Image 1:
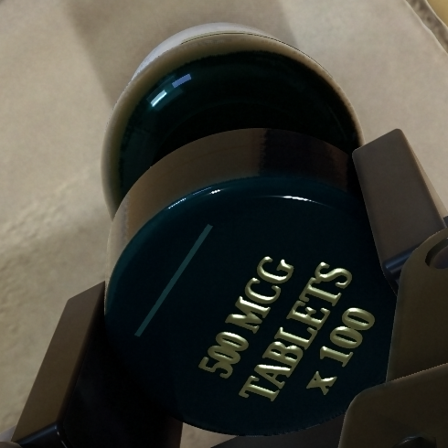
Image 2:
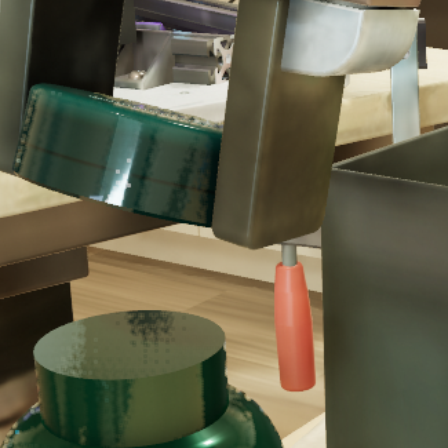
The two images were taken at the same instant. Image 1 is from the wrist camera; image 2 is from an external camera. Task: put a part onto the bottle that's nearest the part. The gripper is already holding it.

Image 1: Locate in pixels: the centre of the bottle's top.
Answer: (240, 197)
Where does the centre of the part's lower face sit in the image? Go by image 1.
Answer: (252, 256)
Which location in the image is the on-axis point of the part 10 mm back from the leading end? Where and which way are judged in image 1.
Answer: (259, 300)
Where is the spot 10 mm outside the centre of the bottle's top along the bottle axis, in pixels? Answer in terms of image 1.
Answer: (243, 210)
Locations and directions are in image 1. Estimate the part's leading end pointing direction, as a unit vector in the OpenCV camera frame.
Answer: [-0.03, -0.41, 0.91]
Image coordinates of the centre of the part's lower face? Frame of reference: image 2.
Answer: (139, 200)
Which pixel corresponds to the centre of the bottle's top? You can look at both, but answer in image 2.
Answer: (130, 342)
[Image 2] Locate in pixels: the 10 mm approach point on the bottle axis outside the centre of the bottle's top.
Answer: (125, 283)
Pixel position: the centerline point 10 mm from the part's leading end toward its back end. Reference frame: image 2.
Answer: (154, 138)
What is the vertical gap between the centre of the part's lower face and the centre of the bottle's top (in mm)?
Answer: 23.0
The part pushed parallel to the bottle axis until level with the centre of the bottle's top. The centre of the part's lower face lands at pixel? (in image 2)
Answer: (150, 337)
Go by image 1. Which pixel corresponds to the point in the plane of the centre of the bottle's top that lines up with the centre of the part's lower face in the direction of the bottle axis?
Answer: (243, 218)
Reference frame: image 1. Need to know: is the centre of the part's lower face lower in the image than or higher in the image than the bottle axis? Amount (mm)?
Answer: 3.5 mm lower
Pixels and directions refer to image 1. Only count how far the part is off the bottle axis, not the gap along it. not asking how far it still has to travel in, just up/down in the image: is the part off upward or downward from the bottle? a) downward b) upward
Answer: a
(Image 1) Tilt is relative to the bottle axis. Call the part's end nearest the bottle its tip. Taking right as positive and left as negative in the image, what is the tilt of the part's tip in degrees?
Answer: -2°
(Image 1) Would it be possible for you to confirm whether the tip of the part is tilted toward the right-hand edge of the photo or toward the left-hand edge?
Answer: It is tilted toward the left-hand edge.
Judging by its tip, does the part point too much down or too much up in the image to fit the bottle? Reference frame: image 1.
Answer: up
